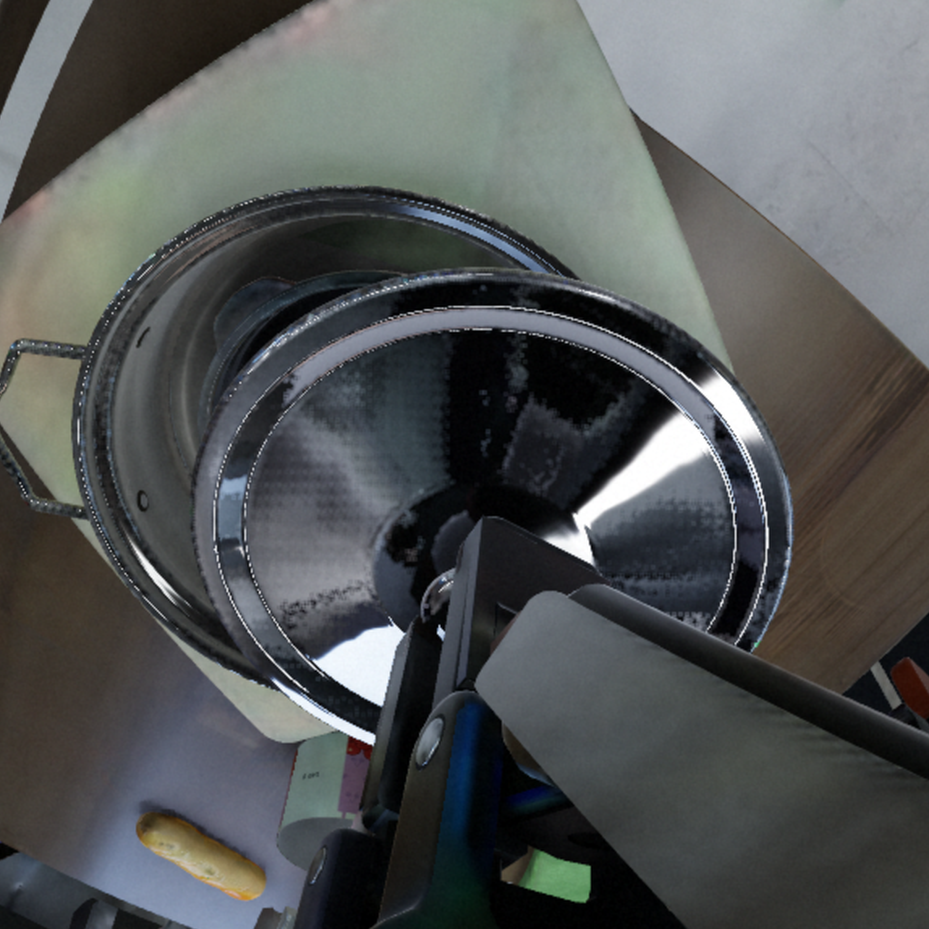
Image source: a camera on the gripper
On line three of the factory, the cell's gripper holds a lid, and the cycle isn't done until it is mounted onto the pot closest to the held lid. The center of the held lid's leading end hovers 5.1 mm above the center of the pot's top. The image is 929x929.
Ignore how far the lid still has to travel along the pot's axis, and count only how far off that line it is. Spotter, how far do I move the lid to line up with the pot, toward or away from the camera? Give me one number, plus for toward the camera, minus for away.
+7.3 mm
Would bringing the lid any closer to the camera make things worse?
No
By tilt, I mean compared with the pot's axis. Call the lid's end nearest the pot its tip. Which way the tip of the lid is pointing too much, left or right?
It points too much to the right.
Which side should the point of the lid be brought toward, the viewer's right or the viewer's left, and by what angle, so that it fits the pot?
The viewer's left, 5°
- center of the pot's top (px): (354, 501)
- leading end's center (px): (486, 569)
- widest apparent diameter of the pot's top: 596 px
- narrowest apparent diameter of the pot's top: 517 px
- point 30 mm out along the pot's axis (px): (324, 626)
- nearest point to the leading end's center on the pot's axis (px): (349, 518)
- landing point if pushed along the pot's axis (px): (485, 551)
